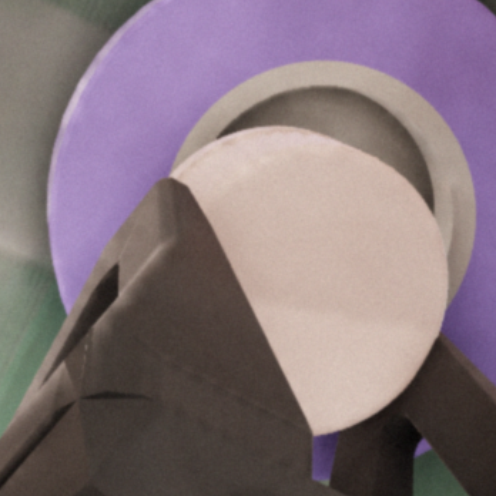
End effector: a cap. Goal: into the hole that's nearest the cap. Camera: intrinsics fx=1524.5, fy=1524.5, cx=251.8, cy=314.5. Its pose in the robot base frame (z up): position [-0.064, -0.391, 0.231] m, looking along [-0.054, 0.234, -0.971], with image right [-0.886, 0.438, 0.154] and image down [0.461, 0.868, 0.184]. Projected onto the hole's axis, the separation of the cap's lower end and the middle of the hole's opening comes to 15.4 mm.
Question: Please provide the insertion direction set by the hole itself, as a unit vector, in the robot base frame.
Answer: [0.00, 0.00, -1.00]

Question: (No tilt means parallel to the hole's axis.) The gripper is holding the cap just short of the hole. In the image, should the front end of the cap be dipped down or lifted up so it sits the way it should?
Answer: down

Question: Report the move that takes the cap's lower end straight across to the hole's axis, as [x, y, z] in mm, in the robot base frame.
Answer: [-10.7, 0.7, 0.0]

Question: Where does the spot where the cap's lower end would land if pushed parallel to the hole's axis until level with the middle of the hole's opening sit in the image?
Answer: (253, 253)

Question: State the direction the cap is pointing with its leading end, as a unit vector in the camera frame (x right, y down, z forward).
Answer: [-0.30, -0.22, 0.93]

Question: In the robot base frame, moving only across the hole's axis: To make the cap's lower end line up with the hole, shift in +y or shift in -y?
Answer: +y

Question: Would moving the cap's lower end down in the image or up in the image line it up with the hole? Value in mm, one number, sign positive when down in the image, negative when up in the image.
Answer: -4.1

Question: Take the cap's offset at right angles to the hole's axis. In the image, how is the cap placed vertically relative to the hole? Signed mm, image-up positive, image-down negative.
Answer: -4.1 mm

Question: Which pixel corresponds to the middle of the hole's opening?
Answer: (321, 222)

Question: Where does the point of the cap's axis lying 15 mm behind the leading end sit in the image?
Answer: (309, 292)

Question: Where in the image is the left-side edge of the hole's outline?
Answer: (186, 225)

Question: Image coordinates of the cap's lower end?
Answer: (271, 269)

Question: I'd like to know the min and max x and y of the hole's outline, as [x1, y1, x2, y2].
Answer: [186, 85, 452, 355]

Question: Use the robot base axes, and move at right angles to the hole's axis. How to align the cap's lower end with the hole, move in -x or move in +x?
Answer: -x
